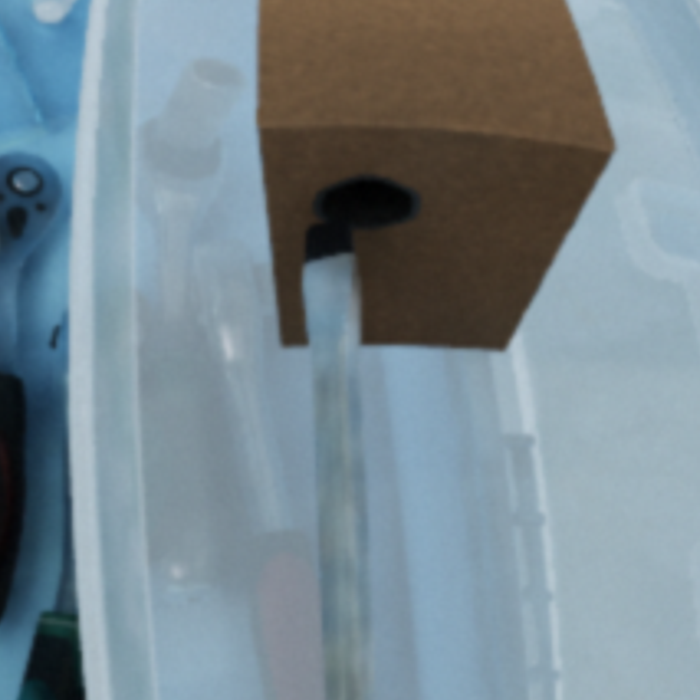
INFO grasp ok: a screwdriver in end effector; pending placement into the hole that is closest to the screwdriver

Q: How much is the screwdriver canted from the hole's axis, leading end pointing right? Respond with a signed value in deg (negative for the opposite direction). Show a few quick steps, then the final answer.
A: Leading end at (327, 222)
50 mm back along its center line: (350, 633)
If it were straight, that would be at (346, 633)
The difference has a component of 4.0 px right
At about 10.13 px/mm, that's 4.0 / 10.13 = 0.4 mm
Its tail end leans asin(0.4 / 50) = 0° that way
Answer: 0
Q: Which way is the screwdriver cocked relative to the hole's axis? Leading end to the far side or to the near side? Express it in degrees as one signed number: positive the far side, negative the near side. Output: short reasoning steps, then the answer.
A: If it were straight, the screwdriver would be seen about 51° from end-on
It's seen about 52° from end-on
Its tail end leans 52 - 51 = 1° to the far side, so its leading end points to the near side
Answer: -1
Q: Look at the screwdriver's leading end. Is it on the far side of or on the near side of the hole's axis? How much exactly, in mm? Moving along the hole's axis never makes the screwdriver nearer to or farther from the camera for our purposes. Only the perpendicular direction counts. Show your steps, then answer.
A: Leading end at (327, 222), hole at (367, 205)
Gap along the axis ≈ 2.7 mm
Pushed straight in, it lands at (327, 207)
Its miss has a component of 0.1 px to the far side
Scale that way ≈ 4.96 px/mm
Offset = 0.1 / 4.96 = 0.0 mm
Answer: 0.0 mm
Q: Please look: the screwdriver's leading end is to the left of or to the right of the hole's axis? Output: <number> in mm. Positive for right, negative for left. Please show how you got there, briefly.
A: Leading end at (327, 222), hole at (367, 205)
Gap along the axis ≈ 2.7 mm
Pushed straight in, it lands at (327, 207)
Its miss has a component of 40.1 px left
Scale that way ≈ 8.91 px/mm
Offset = 40.1 / 8.91 = 4.5 mm
Answer: -4.5
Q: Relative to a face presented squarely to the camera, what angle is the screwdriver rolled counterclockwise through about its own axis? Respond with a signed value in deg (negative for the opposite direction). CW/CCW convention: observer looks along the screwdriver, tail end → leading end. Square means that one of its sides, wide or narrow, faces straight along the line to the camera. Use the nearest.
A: 22
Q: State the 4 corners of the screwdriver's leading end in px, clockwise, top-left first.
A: (304, 226), (347, 214), (351, 219), (309, 231)
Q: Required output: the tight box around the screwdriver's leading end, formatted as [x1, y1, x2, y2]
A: [304, 214, 351, 231]
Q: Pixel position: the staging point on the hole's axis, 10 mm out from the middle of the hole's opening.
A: (372, 268)
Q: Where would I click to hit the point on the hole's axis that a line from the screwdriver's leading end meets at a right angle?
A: (368, 221)
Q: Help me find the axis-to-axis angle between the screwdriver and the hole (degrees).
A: 1
